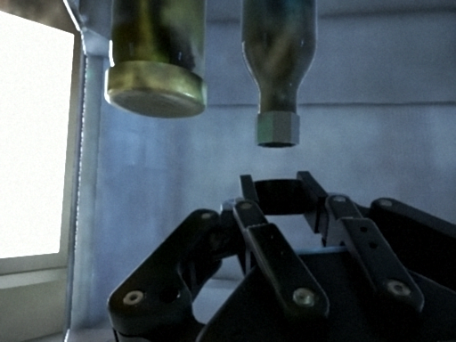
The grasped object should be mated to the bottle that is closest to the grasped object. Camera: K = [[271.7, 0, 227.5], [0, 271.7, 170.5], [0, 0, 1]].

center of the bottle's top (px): [276, 145]
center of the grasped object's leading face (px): [276, 181]
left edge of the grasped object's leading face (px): [250, 182]
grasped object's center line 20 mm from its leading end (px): [278, 215]
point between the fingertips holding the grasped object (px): [272, 188]
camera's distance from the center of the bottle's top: 15.9 cm
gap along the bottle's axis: 20.6 mm
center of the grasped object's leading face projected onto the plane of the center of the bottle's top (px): [276, 147]
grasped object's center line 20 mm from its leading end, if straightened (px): [276, 214]
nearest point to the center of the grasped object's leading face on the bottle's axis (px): [275, 180]
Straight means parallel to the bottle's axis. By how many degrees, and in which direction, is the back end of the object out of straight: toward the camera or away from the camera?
3.8°, toward the camera
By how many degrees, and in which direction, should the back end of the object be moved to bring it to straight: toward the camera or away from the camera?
3.8°, away from the camera
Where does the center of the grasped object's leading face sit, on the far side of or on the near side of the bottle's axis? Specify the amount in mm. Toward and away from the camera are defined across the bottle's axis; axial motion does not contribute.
Can't tell exactly from this view: probably between 0.0 mm and 16.0 mm to the far side. A closer look or another angle would help.
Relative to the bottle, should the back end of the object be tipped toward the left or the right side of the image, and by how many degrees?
Toward the left side, 3.8 degrees
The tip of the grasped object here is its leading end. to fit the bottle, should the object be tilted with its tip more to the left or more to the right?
right
